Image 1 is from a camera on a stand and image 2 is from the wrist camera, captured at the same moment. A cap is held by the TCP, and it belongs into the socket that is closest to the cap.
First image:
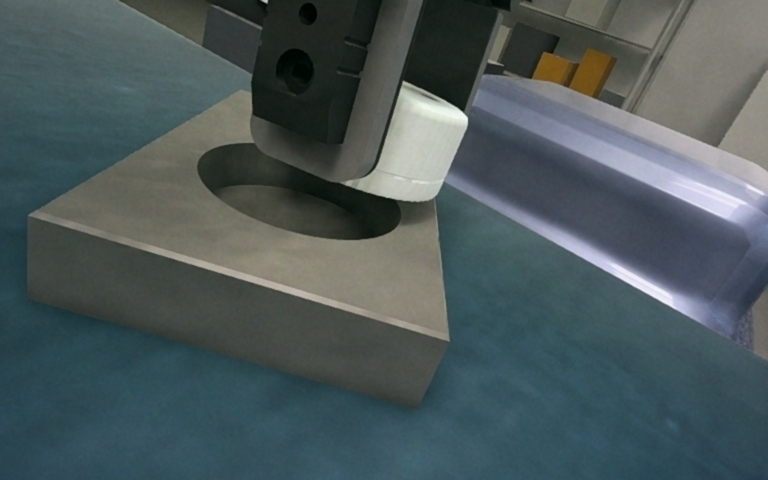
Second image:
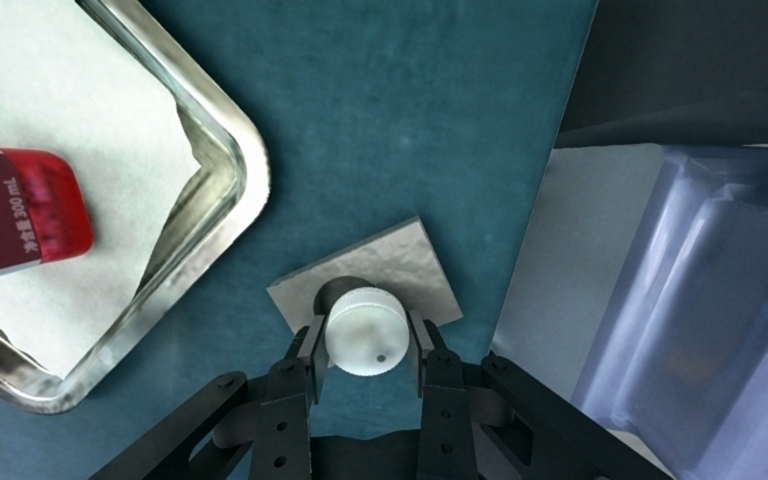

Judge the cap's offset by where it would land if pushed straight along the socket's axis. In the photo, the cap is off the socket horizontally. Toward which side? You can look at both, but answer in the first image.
The right side
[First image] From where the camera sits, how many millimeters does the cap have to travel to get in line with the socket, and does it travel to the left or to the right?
7 mm, to the left
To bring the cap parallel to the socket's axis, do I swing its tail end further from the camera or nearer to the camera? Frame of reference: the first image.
Nearer
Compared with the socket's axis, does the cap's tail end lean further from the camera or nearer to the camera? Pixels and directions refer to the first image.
Further
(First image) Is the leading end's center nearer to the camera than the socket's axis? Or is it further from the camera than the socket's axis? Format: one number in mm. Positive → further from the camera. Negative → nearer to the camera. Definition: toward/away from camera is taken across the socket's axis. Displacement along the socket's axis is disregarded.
8
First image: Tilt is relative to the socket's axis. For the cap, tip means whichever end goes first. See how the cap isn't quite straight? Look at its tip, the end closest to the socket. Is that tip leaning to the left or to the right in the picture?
Left
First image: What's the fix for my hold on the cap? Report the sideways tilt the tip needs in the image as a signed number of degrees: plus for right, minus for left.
4°
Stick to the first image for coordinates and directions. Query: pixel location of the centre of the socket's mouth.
(304,185)
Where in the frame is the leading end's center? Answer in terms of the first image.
(349,157)
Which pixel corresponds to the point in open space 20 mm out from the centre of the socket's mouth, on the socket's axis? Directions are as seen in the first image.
(330,90)
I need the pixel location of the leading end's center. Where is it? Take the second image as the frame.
(367,320)
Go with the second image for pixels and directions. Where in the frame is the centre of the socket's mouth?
(350,310)
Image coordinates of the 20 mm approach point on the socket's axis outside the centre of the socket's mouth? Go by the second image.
(342,331)
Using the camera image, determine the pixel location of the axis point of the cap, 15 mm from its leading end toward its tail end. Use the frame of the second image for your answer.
(367,338)
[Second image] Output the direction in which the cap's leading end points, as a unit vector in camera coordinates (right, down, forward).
[-0.05, -0.28, 0.96]
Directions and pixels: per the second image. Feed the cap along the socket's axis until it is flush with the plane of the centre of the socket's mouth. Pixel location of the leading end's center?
(368,315)
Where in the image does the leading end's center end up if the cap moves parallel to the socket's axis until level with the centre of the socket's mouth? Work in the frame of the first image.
(342,182)
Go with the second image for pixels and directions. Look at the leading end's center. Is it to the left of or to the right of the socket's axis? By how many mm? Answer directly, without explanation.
Right, 11 mm
